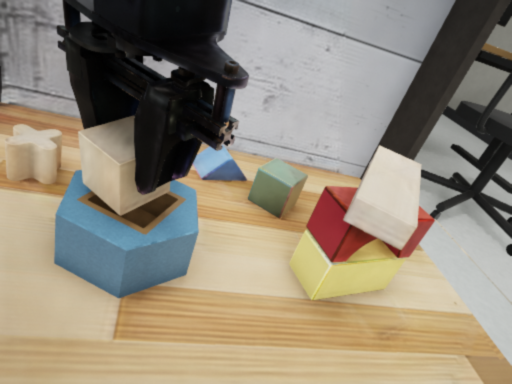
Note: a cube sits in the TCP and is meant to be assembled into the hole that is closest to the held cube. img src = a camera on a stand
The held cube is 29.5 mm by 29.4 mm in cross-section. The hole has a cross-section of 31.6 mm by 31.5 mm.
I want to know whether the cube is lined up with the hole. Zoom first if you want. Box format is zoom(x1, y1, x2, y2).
zoom(10, 80, 220, 290)
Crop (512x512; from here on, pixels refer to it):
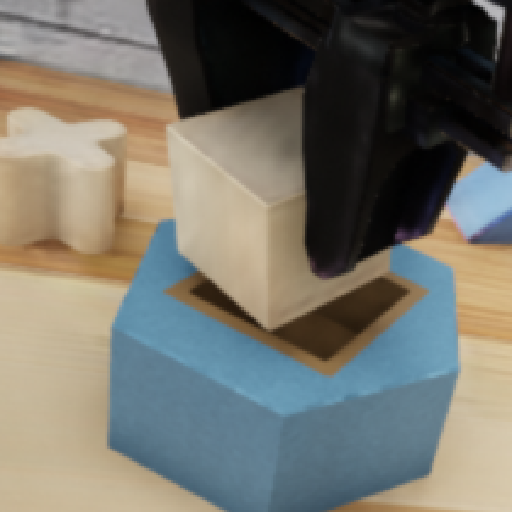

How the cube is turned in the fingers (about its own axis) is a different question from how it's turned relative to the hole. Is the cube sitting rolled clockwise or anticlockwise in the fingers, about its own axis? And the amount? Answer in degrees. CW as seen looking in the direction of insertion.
1 deg clockwise

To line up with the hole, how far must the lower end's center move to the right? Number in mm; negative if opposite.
4.7

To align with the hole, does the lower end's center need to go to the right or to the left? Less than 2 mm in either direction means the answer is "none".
right

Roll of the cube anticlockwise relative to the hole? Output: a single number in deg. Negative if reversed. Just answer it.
-17

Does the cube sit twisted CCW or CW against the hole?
It sits twisted 17° CW.

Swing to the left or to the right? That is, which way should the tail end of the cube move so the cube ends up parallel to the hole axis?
right

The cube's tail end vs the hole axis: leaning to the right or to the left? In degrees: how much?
6 deg left

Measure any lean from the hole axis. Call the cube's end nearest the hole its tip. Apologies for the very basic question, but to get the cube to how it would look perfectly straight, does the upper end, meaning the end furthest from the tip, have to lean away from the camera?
Yes

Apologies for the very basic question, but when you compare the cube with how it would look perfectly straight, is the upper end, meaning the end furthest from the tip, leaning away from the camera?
No

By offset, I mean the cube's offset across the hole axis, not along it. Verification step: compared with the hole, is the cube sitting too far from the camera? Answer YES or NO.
YES

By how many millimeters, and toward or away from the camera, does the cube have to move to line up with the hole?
2.7 mm toward the camera.

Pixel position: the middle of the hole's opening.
(306, 291)

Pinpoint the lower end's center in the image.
(286, 262)

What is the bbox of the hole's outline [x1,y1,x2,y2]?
[187, 231, 411, 362]

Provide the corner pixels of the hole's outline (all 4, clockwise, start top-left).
(187, 291), (289, 231), (411, 291), (325, 362)

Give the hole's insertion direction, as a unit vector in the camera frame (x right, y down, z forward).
[-0.30, 0.81, 0.50]

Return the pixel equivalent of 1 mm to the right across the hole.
5.1

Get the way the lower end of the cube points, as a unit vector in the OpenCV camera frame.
[-0.22, 0.76, 0.62]

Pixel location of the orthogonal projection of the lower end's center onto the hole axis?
(309, 273)

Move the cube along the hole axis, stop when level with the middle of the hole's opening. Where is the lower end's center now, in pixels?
(283, 280)
